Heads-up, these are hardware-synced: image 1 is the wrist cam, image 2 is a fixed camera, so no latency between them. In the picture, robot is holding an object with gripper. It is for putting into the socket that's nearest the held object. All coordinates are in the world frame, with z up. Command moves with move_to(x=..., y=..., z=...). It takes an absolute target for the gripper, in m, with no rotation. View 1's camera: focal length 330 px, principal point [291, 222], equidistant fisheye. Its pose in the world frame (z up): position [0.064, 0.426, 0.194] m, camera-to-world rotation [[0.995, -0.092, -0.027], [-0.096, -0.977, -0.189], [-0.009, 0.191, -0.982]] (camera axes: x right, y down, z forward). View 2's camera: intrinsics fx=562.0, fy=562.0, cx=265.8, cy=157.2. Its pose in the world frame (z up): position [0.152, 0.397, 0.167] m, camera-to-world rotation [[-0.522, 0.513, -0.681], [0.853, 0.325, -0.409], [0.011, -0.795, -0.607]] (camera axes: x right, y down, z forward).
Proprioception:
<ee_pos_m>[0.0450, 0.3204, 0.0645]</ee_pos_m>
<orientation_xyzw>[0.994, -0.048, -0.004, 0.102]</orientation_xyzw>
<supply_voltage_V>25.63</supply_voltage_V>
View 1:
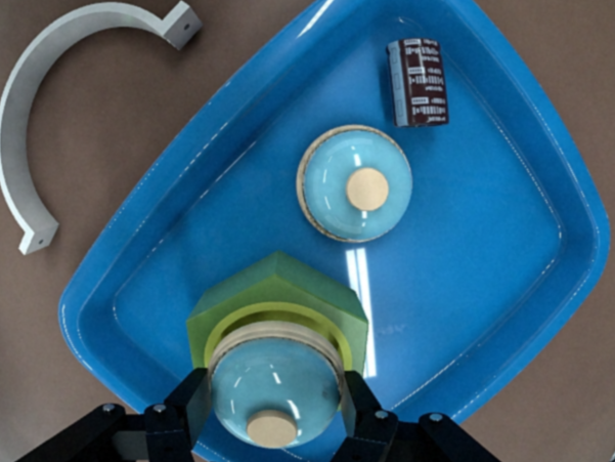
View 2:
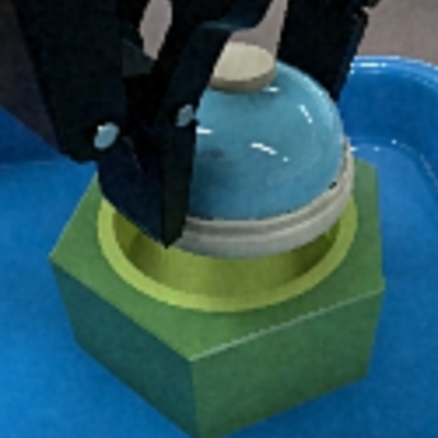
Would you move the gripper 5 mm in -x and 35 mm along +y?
move_to(x=0.0400, y=0.3554, z=0.0645)
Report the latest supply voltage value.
25.63 V
